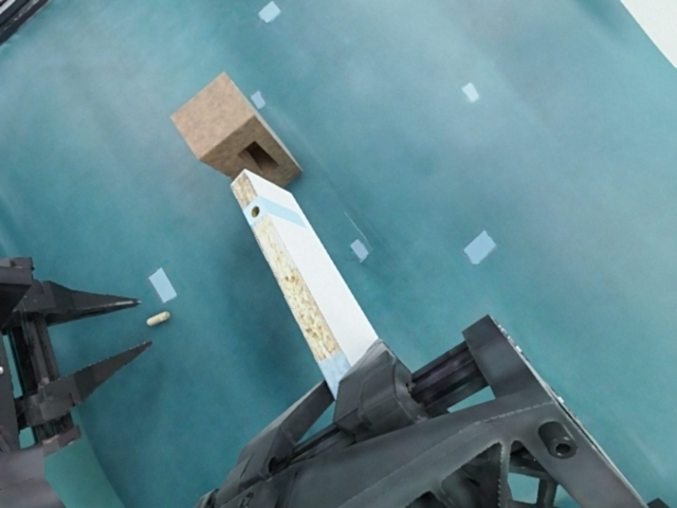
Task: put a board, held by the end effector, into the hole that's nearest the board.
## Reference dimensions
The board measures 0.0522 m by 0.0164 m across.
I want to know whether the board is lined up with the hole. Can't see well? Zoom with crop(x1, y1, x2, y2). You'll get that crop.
crop(90, 110, 390, 410)
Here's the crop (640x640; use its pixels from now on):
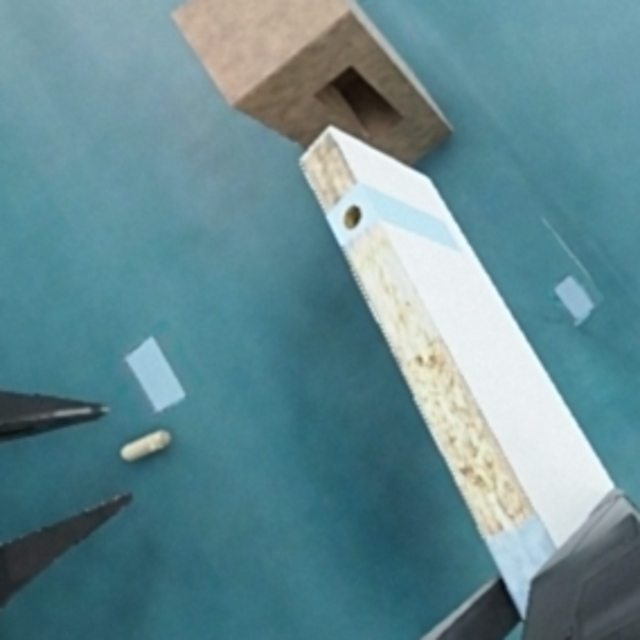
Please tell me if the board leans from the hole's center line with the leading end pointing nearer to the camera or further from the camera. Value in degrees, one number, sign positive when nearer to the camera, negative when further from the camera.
-16
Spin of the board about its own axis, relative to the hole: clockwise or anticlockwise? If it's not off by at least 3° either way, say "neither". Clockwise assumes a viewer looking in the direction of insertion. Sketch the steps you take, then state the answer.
Across its leading end, its midline runs from (355, 185) to (384, 155)
Matched to the hole, that would run from (352, 183) to (387, 157)
So it's rolled about 12° anticlockwise
Answer: anticlockwise
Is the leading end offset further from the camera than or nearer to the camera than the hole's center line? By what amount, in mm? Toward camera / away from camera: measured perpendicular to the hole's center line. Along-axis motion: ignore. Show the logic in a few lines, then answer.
Leading end at (369, 170), hole at (363, 107)
Gap along the axis ≈ 28.4 mm
Pushed straight in, it lands at (329, 111)
Its miss has a component of 15.9 px nearer to the camera
Scale that way ≈ 1.44 px/mm
Offset = 15.9 / 1.44 = 11.0 mm
Answer: 11.0 mm nearer
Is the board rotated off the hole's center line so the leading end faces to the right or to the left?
right
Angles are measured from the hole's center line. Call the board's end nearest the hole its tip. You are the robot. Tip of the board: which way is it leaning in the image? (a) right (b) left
a
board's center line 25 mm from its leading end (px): (396, 219)
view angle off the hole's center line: 60°
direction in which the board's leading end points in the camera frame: [-0.49, -0.78, 0.40]
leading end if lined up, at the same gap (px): (402, 164)
